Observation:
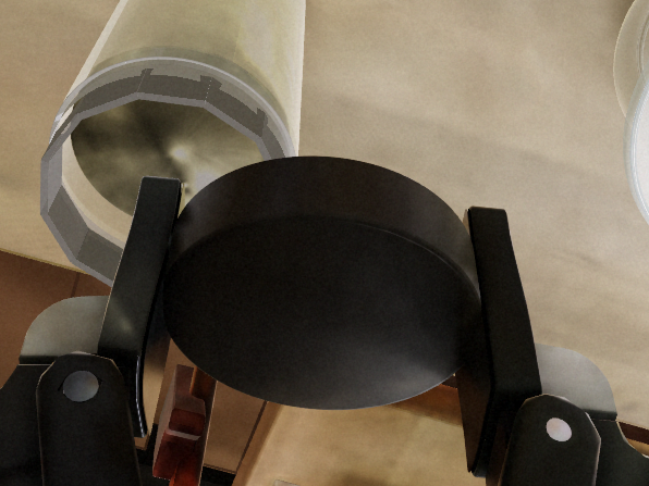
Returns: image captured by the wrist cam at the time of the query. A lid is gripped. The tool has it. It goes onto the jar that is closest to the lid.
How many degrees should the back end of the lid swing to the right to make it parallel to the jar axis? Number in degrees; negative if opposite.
-1
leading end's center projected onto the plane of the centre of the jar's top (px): x=323, y=220
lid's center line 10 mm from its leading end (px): x=320, y=308
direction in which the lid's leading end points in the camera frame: [0.04, -0.57, 0.82]
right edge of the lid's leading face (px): x=470, y=279

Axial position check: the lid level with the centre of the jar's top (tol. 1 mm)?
no
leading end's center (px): x=322, y=259
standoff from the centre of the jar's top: 1.11 cm
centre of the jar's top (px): x=161, y=203
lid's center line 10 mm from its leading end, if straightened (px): x=321, y=299

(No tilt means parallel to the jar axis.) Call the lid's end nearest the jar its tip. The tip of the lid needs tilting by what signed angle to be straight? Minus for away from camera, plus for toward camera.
-12°
